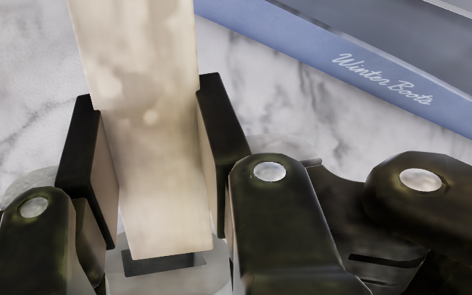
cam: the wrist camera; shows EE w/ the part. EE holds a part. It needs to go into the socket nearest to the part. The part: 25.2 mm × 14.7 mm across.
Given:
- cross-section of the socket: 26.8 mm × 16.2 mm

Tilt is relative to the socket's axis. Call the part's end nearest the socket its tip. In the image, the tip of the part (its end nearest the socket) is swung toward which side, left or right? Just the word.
right
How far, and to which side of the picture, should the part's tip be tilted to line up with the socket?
5° to the left
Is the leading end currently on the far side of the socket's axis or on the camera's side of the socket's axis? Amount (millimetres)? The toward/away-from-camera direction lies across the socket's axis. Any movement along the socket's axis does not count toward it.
1.5 mm to the camera's side
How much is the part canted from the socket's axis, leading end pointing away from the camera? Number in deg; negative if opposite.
+7
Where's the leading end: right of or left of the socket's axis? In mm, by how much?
3.4 mm right
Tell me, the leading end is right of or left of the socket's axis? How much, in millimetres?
3.4 mm right
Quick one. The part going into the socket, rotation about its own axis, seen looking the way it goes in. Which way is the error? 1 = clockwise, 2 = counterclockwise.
1
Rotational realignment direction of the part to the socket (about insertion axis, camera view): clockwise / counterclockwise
counterclockwise
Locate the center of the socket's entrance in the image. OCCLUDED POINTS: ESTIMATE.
[161, 257]
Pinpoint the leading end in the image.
[171, 241]
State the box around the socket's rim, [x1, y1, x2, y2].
[120, 239, 207, 277]
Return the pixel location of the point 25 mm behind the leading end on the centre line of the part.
[159, 173]
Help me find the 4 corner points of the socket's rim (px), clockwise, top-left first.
[120, 250], [193, 239], [207, 264], [125, 277]
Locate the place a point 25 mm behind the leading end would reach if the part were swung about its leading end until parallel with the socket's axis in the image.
[167, 168]
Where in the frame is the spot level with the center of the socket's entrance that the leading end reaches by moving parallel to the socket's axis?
[172, 259]
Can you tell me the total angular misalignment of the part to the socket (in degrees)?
9
